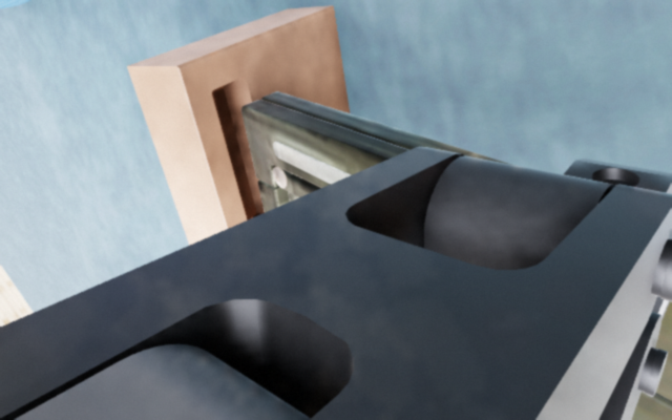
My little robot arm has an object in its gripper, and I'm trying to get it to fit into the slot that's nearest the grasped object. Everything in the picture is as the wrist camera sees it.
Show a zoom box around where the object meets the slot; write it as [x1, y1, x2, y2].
[80, 0, 420, 340]
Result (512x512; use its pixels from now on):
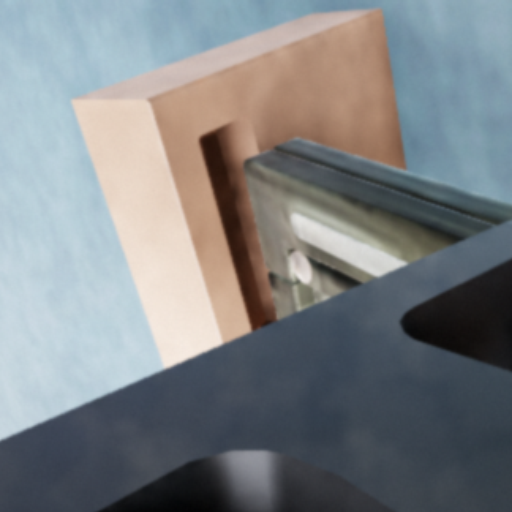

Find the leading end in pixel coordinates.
(292, 257)

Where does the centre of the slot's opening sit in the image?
(255, 242)

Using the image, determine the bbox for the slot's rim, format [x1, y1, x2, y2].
[197, 113, 301, 361]

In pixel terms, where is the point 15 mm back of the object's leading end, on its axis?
(329, 276)

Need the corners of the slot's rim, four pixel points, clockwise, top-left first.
(197, 137), (249, 113), (301, 328), (260, 361)

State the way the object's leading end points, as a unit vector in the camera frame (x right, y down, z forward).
[-0.64, -0.33, 0.69]

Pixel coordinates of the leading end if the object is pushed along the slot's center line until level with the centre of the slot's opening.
(275, 255)

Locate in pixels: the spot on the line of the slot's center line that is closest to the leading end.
(272, 245)

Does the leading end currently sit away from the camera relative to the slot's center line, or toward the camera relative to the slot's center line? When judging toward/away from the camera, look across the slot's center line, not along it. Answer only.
away

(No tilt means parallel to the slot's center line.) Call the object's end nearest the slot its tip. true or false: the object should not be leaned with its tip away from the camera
true

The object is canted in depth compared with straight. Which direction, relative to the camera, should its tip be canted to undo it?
Toward the camera

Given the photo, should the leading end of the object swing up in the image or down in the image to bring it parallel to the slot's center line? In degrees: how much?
11° down

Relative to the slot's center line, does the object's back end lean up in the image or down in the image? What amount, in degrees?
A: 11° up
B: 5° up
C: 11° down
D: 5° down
C
